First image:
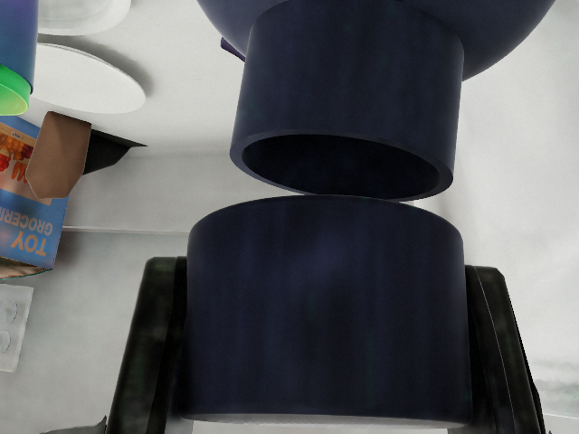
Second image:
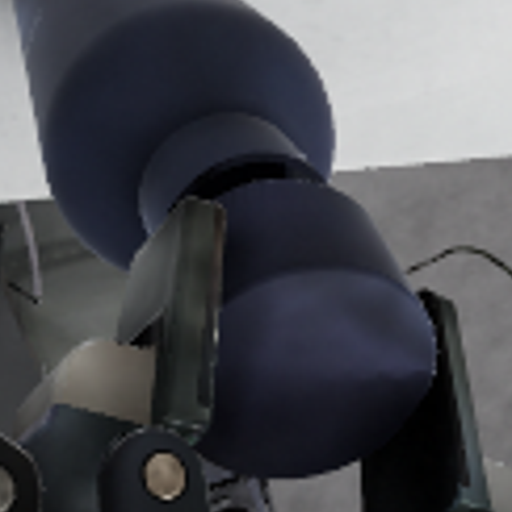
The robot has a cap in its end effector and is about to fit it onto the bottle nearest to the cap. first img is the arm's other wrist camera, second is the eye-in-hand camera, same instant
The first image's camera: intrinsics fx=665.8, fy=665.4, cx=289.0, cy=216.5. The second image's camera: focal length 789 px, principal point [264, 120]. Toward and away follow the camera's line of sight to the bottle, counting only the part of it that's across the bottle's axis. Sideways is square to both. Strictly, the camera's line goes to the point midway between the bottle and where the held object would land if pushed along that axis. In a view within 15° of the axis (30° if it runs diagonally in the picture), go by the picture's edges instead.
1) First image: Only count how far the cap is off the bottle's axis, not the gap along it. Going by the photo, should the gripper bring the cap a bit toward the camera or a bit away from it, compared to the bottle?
A bit away from the camera, 1 mm.
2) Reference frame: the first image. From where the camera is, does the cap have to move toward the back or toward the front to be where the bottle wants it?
back
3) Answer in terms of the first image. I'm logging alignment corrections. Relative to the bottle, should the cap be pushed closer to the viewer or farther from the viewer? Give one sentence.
It should be pushed farther from the viewer.
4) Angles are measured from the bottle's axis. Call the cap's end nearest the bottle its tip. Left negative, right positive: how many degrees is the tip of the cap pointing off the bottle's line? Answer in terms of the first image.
-6°
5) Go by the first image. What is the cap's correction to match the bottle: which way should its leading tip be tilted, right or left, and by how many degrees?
Right, 6 degrees
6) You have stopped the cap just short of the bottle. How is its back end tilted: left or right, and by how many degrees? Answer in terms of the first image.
Right, 6°
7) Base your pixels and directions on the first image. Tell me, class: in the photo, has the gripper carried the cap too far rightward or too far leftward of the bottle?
It has carried it too far leftward.
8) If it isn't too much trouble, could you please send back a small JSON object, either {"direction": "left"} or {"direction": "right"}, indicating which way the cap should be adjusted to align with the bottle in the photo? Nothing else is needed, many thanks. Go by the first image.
{"direction": "right"}
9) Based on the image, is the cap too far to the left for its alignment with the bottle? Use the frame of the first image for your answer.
Yes
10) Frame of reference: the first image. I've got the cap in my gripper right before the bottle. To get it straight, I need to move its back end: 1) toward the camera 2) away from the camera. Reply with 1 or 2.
2
